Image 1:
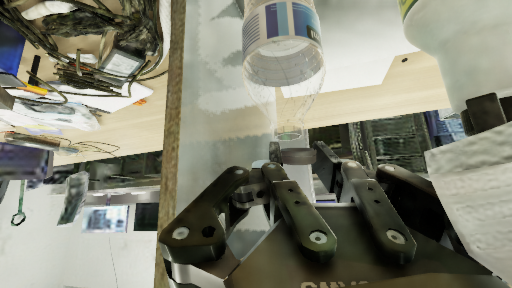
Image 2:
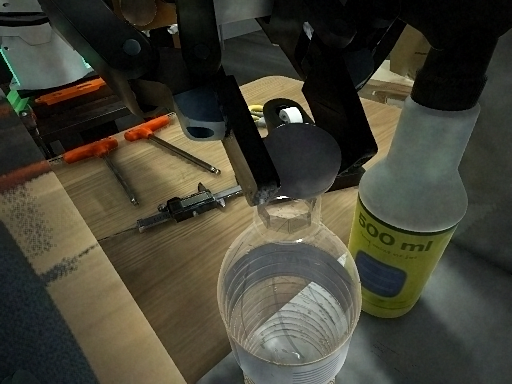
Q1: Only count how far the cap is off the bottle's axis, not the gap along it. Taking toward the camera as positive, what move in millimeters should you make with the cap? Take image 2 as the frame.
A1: 6 mm
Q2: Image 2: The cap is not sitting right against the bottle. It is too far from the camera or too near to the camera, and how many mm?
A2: Too far from the camera, by 6 mm.
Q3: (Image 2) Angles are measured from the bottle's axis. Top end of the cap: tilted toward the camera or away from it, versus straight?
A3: Toward
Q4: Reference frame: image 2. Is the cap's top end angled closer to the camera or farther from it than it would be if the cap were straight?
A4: It's angled closer to the camera.
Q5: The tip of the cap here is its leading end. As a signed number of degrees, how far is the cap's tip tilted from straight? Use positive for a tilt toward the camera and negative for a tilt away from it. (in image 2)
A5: -18°
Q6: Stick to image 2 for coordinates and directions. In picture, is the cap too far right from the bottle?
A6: Yes
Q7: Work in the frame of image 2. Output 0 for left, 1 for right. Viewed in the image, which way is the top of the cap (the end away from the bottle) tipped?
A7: 1
